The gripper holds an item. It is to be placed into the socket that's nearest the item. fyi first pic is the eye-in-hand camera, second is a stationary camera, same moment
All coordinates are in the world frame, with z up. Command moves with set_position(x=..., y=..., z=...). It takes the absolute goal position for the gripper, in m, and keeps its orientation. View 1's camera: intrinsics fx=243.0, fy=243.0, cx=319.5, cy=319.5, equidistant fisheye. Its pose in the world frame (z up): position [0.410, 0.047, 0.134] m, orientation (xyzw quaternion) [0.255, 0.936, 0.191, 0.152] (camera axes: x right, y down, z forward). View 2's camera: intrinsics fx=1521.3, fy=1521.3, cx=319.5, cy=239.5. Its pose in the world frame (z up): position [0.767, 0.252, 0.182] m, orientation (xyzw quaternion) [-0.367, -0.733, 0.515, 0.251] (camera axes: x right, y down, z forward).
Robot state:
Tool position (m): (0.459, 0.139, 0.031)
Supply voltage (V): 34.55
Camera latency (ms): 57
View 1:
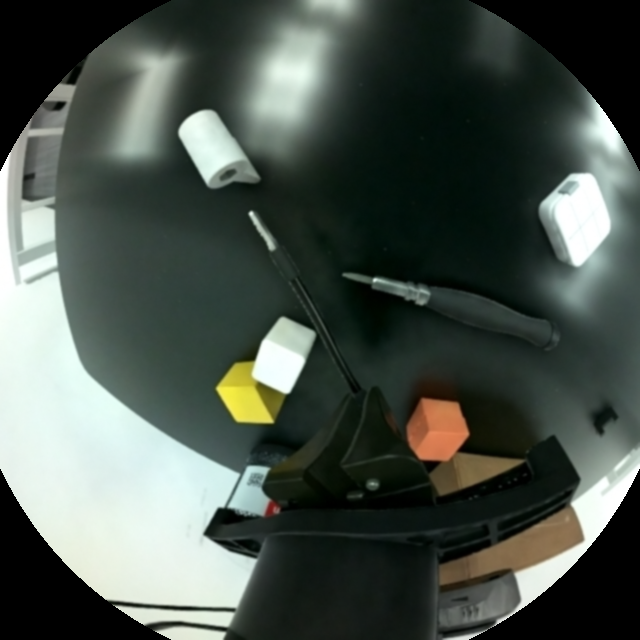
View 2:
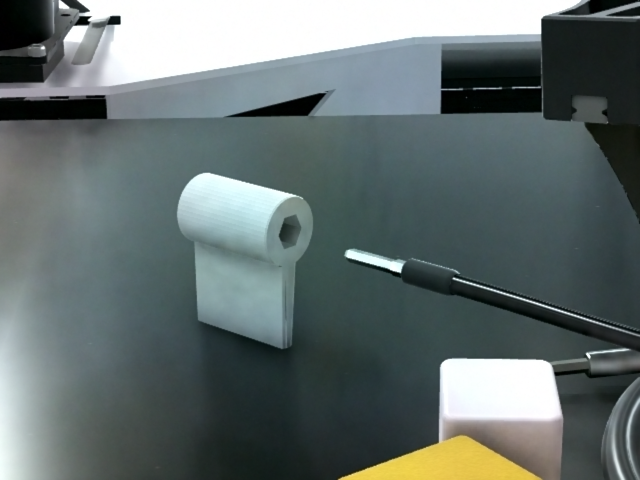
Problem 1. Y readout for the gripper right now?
0.139
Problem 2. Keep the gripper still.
set_position(x=0.459, y=0.139, z=0.031)
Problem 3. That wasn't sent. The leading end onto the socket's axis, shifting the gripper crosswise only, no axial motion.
set_position(x=0.458, y=0.139, z=0.033)
